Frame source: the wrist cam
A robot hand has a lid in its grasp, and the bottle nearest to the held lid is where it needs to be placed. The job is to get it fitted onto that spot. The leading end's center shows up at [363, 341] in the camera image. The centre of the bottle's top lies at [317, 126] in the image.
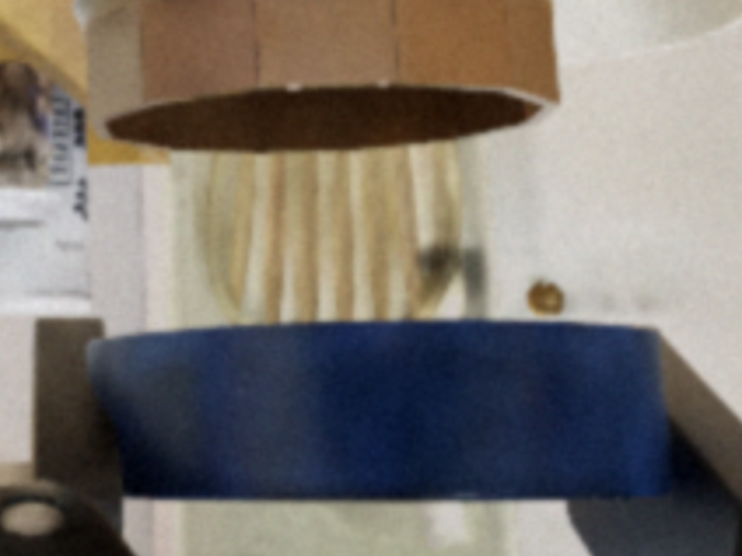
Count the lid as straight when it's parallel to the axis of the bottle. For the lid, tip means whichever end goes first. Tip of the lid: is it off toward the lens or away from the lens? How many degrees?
Away from the lens, 3°

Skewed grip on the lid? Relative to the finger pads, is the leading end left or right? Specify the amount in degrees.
left, 1 degree

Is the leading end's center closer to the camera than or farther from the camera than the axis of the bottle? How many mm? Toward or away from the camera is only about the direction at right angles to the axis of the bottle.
Unclear from this view: probably between 8 mm closer and 3 mm farther. I'd look again from closer, or from another side.

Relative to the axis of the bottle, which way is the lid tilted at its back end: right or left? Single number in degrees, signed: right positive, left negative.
0

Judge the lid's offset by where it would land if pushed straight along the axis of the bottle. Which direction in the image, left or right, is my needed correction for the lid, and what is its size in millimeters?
Left, 3 mm

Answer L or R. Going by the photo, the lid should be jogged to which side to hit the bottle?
L
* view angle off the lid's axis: 86 degrees
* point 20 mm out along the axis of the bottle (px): [329, 336]
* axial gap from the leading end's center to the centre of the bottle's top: 21 mm
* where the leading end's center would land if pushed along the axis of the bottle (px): [349, 119]
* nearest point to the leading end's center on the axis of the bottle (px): [329, 342]
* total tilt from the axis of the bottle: 3 degrees
